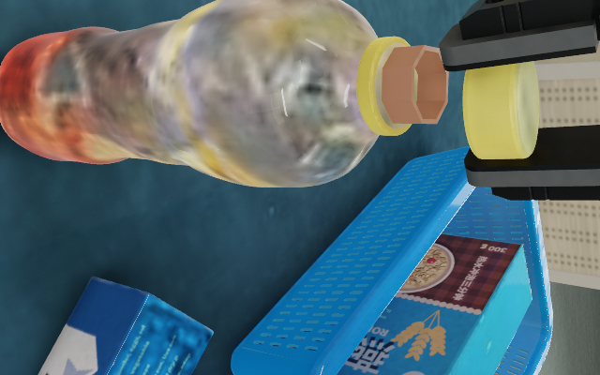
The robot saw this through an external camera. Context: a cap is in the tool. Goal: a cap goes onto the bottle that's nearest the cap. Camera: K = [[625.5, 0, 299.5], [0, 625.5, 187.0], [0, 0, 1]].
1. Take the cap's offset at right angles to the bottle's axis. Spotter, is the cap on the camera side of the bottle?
Yes

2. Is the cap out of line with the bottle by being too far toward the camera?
Yes

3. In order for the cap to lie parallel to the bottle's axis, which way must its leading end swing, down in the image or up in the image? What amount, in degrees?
up, 3 deg

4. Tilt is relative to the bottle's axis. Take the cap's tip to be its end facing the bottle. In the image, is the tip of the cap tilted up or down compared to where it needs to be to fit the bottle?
down

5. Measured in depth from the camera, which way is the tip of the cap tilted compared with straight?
Toward the camera

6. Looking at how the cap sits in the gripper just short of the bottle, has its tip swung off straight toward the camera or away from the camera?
Its tip has swung 8° toward the camera.

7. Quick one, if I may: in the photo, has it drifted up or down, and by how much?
Down, 6.3 mm

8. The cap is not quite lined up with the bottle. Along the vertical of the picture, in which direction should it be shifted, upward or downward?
Upward
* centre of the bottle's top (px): (430, 85)
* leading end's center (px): (477, 106)
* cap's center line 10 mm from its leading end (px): (514, 104)
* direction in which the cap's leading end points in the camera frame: [-0.85, 0.00, 0.53]
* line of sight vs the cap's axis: 74 deg
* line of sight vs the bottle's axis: 62 deg
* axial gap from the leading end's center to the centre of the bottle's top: 15.5 mm
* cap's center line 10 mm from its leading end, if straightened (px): (513, 106)
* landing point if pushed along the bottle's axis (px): (427, 107)
